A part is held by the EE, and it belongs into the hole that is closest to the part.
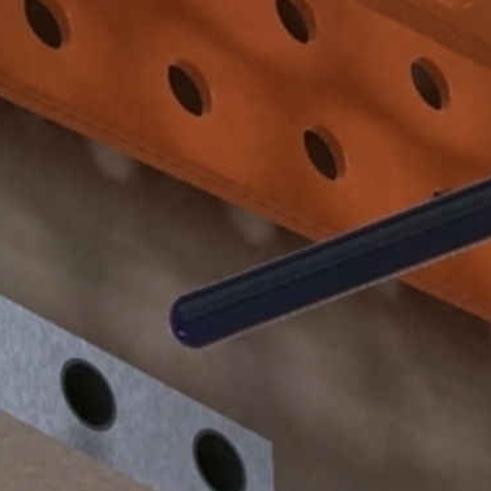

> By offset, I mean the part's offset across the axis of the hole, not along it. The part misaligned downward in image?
No
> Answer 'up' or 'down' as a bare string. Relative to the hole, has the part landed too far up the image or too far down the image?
up
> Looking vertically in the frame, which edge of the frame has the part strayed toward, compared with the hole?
The top edge
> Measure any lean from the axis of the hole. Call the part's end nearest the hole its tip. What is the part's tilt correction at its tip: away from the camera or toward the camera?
The tip needs 7° away from the camera.
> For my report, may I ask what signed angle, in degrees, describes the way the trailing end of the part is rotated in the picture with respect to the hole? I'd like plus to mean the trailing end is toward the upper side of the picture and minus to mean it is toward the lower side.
-8°
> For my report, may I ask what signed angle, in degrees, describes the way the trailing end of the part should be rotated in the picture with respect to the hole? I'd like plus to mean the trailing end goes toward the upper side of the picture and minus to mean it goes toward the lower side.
+8°
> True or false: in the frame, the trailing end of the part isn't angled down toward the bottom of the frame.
False
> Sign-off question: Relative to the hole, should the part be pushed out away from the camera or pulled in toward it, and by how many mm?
In toward the camera, 1.5 mm
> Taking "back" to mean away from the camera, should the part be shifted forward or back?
forward
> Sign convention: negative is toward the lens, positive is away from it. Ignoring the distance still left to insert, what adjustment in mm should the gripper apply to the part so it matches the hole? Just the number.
-1.5
